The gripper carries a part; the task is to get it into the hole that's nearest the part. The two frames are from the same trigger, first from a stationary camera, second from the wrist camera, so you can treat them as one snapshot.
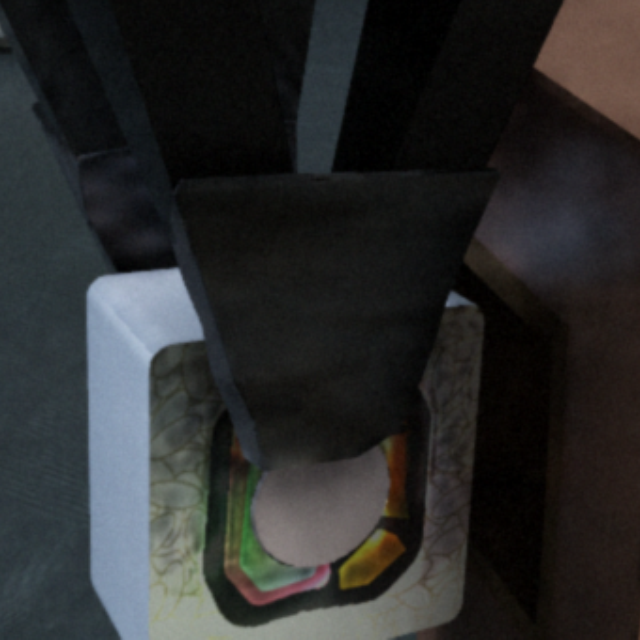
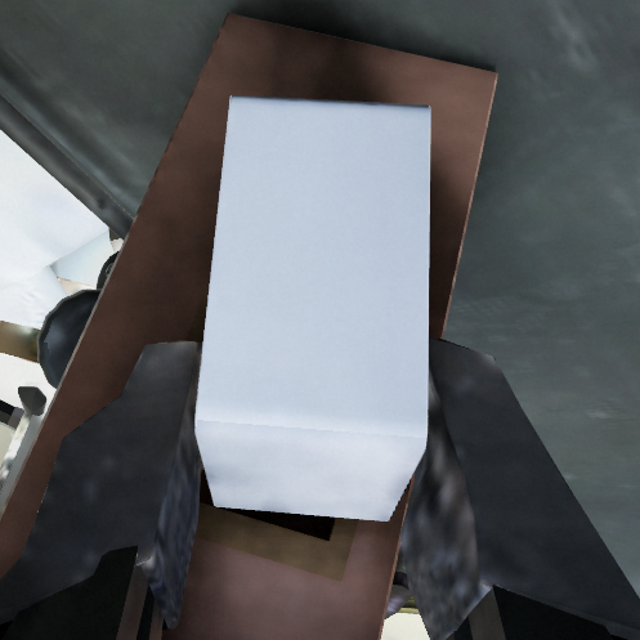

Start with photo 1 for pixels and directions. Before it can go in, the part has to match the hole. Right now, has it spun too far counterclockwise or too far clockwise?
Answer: counterclockwise
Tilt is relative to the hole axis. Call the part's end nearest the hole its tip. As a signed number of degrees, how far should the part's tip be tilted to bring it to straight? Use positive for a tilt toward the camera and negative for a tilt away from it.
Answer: +7.9°
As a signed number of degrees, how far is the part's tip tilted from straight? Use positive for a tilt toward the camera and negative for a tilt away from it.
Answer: -7.9°
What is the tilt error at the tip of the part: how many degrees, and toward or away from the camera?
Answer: 7.9° away from the camera
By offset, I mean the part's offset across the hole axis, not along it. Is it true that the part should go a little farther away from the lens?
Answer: No
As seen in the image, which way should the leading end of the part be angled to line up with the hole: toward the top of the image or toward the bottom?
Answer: top
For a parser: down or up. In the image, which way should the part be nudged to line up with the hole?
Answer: down
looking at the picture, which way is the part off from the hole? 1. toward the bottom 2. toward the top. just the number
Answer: 2
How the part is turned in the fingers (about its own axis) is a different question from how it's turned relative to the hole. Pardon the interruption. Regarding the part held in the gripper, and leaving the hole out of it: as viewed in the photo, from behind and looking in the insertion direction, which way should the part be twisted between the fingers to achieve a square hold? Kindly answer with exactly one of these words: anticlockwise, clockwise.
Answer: anticlockwise
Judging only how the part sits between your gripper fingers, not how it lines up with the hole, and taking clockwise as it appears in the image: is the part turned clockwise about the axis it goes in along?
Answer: Yes
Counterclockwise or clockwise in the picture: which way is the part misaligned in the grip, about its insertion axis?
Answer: clockwise
